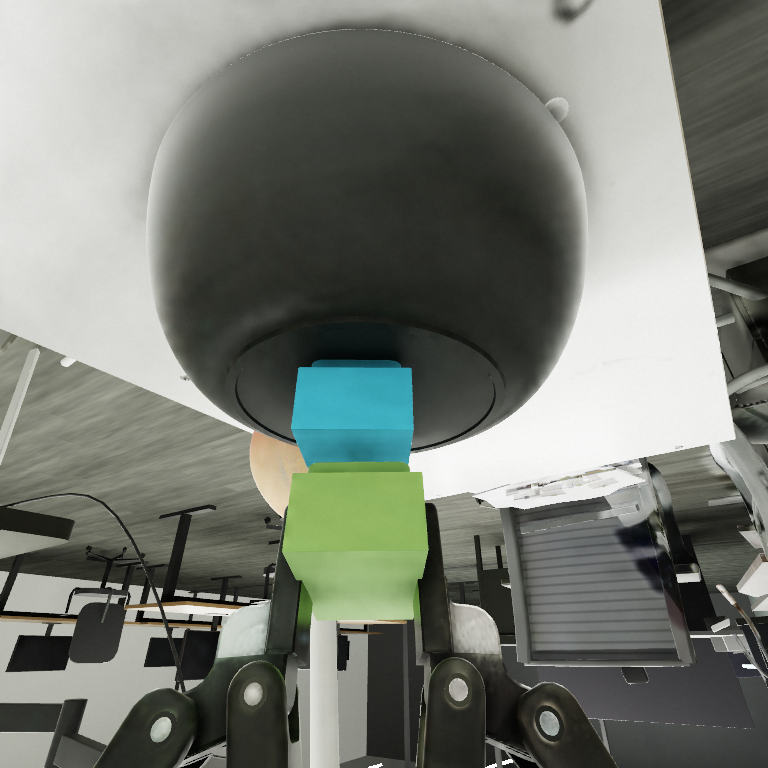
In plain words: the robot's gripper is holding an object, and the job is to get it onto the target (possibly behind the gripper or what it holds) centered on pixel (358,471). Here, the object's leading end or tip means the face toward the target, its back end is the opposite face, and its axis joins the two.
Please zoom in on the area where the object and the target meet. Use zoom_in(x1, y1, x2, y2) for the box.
zoom_in(210, 360, 490, 640)
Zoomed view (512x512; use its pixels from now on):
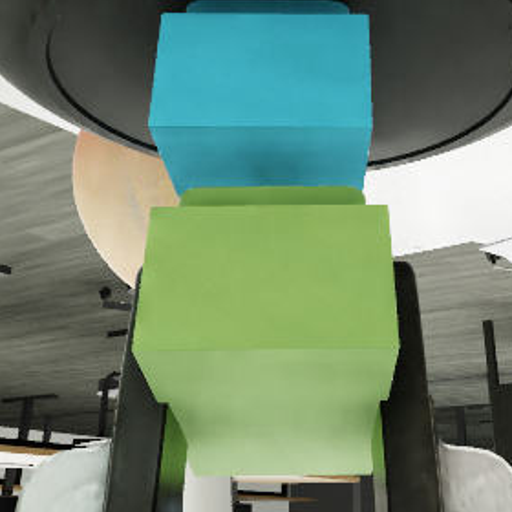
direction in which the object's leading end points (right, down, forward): [-0.01, -0.77, 0.64]
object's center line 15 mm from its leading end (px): [277, 364]
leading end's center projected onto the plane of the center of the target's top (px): [281, 203]

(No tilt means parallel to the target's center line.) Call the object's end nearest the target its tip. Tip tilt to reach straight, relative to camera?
9.3° toward the camera.

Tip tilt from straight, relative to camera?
9.3° away from the camera.
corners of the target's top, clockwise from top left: [145, 126], [373, 127], [356, 256], [202, 256]

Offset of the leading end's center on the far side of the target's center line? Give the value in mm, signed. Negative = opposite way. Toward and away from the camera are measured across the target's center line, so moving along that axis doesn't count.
-0.6

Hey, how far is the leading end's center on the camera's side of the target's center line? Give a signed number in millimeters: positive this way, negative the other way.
0.6
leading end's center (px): [279, 273]
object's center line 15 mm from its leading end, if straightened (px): [276, 368]

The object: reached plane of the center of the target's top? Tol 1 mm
no
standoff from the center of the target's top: 12.3 mm

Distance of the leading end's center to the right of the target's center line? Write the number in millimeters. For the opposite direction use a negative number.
1.8
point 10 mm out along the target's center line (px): [269, 260]
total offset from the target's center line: 1.8 mm
